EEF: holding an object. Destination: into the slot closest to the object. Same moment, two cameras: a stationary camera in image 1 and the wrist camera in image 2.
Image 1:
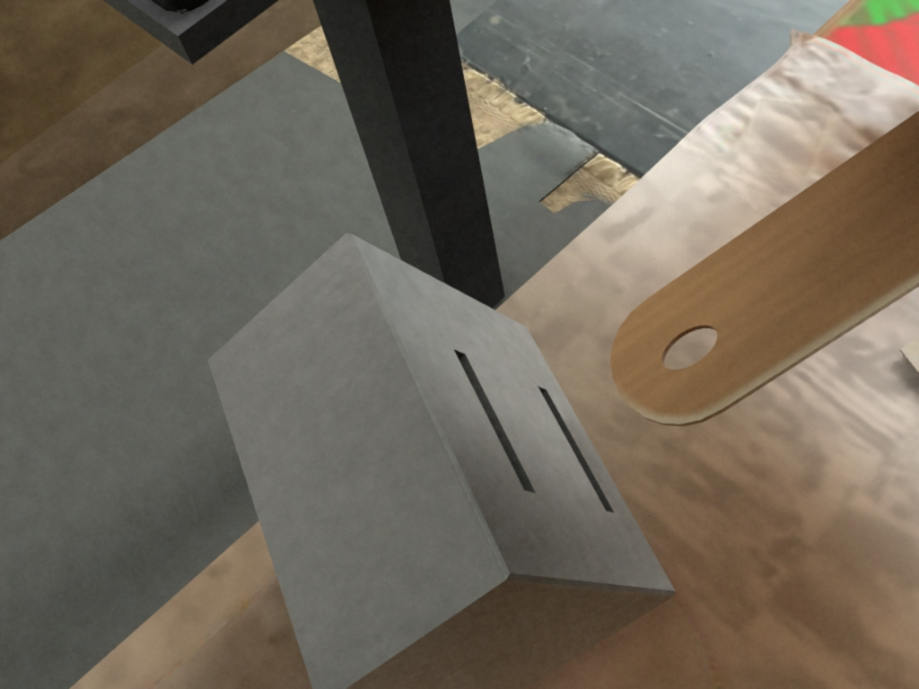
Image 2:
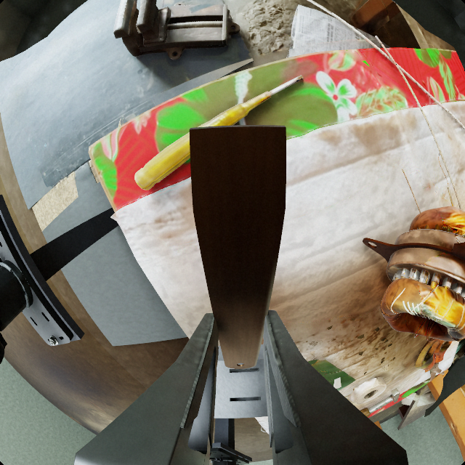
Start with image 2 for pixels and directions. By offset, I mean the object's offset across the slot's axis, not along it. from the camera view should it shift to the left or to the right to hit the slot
to the right

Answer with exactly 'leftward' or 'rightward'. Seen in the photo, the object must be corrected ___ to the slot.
rightward

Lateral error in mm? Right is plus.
-2.9 mm

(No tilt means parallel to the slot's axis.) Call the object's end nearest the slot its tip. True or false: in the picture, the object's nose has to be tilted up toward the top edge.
True

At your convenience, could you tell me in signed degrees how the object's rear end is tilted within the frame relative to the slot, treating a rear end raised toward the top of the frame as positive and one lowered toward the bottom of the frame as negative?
+7°

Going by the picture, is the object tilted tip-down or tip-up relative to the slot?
tip-down

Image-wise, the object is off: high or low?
High

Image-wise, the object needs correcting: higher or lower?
Lower

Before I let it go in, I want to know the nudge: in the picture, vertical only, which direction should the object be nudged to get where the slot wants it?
Down
